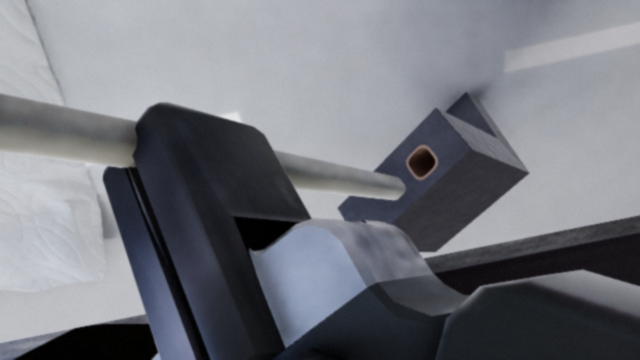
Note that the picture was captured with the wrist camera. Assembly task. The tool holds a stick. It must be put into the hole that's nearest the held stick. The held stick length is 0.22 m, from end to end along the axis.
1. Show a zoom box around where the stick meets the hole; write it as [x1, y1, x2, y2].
[340, 140, 480, 280]
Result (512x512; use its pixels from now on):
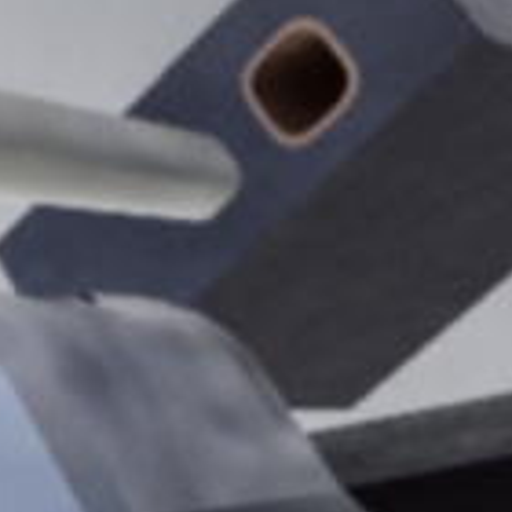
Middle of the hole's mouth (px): (298, 82)
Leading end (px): (205, 178)
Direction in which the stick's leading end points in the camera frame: [0.57, 0.09, 0.81]
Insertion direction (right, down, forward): [0.65, 0.12, 0.75]
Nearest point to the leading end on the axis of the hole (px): (236, 62)
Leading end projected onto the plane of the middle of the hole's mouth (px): (269, 191)
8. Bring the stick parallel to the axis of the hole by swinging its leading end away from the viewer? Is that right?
No
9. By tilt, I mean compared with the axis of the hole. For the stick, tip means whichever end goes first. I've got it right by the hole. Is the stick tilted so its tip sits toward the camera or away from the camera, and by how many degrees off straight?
Tip away from the camera, 6°
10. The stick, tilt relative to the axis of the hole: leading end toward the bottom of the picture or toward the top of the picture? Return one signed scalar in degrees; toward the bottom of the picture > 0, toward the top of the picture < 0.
0
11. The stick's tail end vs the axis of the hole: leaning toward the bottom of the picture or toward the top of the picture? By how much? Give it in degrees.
0°
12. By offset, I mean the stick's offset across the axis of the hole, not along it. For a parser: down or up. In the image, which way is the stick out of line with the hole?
down
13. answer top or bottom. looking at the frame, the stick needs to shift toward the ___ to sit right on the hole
top
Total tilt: 6°
